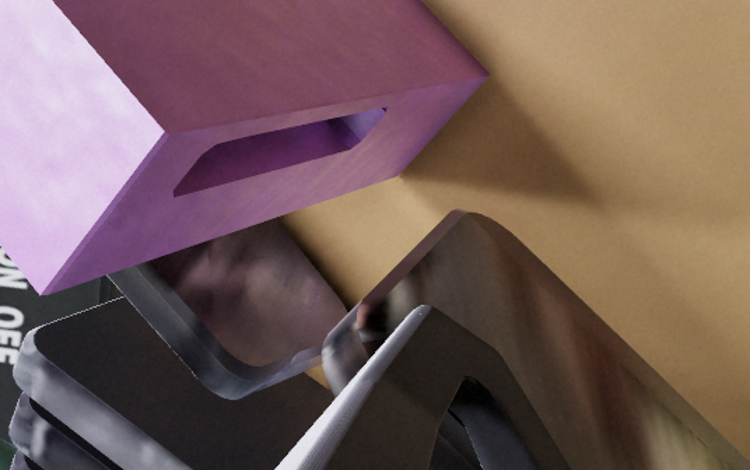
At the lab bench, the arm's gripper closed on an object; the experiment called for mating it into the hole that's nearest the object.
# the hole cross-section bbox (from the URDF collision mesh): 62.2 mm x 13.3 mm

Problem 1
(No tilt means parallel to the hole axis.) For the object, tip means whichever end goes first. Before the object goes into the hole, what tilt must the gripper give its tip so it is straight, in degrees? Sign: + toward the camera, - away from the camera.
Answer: -9°

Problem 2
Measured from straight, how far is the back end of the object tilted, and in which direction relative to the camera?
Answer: 9°, away from the camera

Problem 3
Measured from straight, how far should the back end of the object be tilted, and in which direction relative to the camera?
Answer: 9°, toward the camera

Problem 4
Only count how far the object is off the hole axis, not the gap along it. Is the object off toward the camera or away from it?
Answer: toward

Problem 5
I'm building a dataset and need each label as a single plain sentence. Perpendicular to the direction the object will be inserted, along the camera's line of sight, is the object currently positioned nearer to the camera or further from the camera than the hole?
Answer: It is positioned nearer to the camera.

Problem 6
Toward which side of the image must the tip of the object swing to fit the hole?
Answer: Right

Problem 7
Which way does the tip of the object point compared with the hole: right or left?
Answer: Left
